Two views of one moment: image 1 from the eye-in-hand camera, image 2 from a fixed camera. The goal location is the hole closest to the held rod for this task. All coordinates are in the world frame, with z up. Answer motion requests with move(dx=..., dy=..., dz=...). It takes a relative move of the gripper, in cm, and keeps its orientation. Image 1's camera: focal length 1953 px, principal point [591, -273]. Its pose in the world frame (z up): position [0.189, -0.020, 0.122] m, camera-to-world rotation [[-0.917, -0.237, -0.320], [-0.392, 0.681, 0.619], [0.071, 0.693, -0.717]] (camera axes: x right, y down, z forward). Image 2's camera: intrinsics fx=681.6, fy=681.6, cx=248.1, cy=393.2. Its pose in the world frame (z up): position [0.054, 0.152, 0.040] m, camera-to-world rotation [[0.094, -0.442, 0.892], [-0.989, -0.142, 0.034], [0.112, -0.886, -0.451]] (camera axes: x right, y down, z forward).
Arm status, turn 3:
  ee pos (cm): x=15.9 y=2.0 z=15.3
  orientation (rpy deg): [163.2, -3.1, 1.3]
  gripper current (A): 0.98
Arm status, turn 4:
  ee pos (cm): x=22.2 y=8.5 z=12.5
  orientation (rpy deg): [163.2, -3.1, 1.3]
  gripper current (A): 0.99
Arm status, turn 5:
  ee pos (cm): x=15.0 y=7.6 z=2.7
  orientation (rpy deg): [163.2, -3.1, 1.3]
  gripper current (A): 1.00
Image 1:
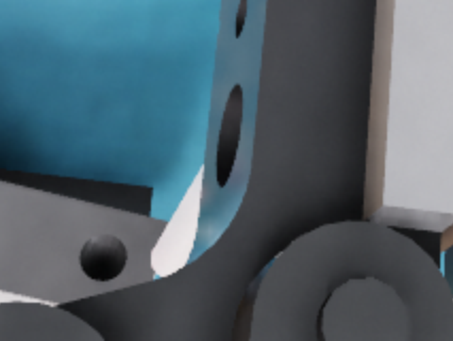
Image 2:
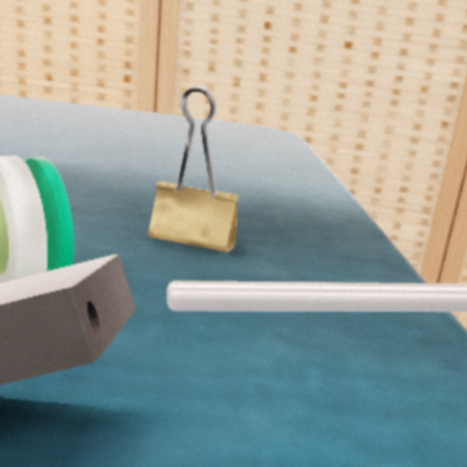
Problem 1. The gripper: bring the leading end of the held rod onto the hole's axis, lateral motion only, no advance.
move(dx=0.7, dy=0.0, dz=-0.2)
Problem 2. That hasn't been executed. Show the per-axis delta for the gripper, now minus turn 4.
x=-7.2 y=-0.9 z=-9.8
